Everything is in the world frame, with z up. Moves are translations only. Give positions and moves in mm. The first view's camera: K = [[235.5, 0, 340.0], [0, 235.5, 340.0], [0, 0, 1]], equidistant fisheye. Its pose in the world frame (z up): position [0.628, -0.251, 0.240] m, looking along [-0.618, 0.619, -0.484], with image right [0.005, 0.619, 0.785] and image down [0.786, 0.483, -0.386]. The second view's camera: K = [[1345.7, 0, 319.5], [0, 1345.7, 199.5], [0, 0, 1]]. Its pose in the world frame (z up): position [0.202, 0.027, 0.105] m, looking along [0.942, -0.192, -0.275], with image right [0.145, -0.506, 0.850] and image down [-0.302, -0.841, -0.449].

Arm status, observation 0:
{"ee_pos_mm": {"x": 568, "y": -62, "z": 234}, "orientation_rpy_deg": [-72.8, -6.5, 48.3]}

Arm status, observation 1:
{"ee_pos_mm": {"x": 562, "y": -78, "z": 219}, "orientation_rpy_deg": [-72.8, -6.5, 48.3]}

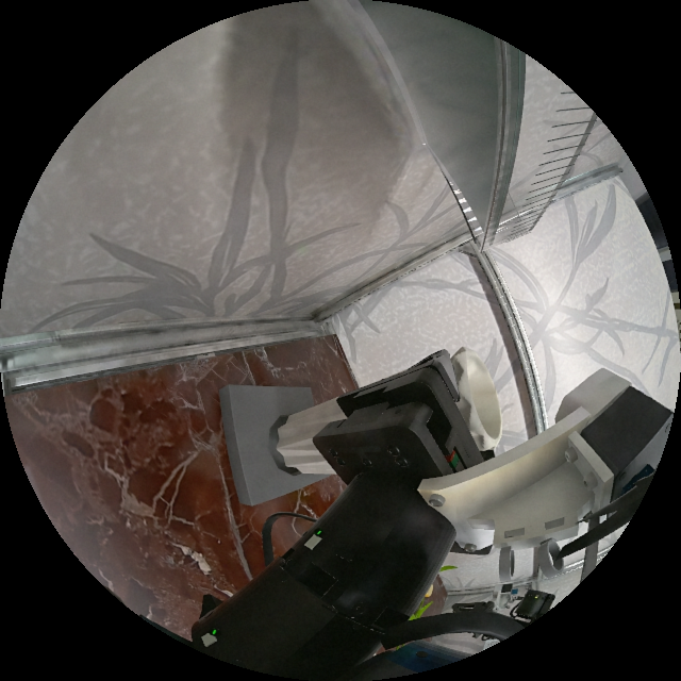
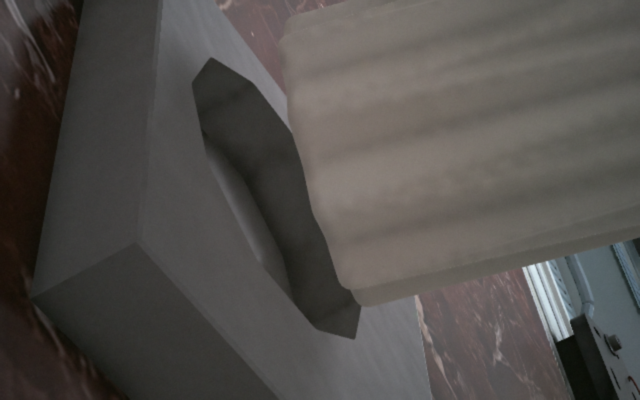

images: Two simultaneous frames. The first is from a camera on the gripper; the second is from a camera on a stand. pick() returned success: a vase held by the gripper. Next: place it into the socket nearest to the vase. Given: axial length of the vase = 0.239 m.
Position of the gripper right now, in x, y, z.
{"x": 562, "y": -78, "z": 219}

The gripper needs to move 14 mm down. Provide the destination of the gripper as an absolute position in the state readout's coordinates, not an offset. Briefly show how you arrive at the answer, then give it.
Now at {"x": 562, "y": -78, "z": 219}
Move by {"x": 0, "y": 0, "z": -14}
x: 562 + 0 = 562
y: -78 + 0 = -78
z: 219 - 14 = 205
Final answer: {"x": 562, "y": -78, "z": 205}
